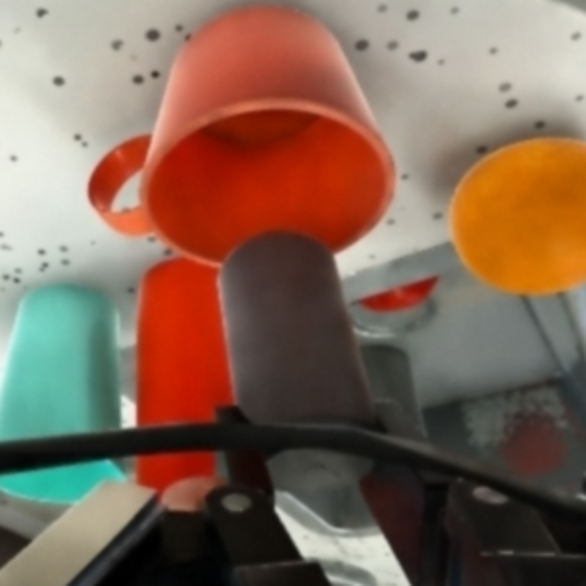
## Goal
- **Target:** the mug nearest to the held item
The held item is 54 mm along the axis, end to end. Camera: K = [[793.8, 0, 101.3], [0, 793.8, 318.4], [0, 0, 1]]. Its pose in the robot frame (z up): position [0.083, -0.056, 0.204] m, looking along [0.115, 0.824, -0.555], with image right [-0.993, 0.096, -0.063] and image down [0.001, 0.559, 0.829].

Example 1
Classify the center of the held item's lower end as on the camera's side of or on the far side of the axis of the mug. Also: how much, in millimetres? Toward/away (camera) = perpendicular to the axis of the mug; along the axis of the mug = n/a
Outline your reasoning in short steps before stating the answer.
Leading end at (273, 262), mug at (263, 197)
Gap along the axis ≈ 9.6 mm
Pushed straight in, it lands at (271, 231)
Its miss has a component of 34.4 px away from the camera
Scale that way ≈ 2.77 px/mm
Offset = 34.4 / 2.77 = 12.4 mm
Final answer: far side, 12.4 mm
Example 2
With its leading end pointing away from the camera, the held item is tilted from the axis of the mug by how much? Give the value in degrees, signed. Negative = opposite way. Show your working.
If it were straight, the held item would be seen about 52° from end-on
It's seen about 50° from end-on
Its tail end leans 52 - 50 = 2° towards the camera, so its leading end points away from the camera
Final answer: 2
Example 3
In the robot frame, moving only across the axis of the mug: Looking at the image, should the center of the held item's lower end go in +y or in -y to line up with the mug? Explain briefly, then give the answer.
Move right ≈ -1.2 mm, along [-0.99, -0.12, 0.00]
Move away from the camera ≈ -12.4 mm, along [-0.12, 0.99, 0.00]
y: -1.2 × -0.12 + -12.4 × 0.99 = -12.1 mm
Final answer: -y
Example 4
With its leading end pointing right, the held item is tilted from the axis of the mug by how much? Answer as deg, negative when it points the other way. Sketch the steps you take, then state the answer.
Leading end at (273, 262)
50 mm back along its center line: (311, 450)
If it were straight, that would be at (287, 457)
The difference has a component of 23.8 px right
At about 5.11 px/mm, that's 23.8 / 5.11 = 4.7 mm
Its tail end leans asin(4.7 / 50) = 5° that way, so its leading end points left
Final answer: -5
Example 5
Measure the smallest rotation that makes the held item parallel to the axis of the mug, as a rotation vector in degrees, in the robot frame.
[-3, 5, 0]
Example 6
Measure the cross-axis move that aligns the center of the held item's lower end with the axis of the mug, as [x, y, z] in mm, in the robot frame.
[2.7, -12.2, 0.0]
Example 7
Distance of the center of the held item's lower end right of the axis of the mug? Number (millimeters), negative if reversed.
1.2
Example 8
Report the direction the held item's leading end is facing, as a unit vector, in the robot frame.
[0.09, 0.06, -0.99]
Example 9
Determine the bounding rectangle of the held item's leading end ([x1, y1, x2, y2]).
[221, 226, 326, 295]
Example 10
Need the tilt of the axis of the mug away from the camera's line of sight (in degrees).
48°
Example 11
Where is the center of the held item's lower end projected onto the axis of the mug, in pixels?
(266, 229)
